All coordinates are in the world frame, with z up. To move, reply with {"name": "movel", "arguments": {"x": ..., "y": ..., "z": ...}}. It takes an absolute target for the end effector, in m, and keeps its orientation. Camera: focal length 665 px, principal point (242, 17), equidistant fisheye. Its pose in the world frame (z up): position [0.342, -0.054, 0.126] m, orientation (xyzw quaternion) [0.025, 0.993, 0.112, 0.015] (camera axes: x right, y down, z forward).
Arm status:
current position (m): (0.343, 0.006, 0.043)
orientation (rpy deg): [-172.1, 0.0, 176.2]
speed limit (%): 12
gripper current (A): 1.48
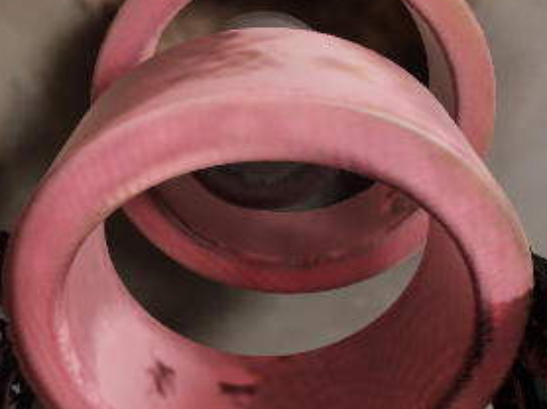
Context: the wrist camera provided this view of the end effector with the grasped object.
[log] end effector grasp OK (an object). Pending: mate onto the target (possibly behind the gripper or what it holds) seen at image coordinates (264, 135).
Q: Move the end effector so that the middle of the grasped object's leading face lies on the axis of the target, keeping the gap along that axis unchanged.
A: {"name": "movel", "arguments": {"x": 0.343, "y": -0.010, "z": 0.043}}
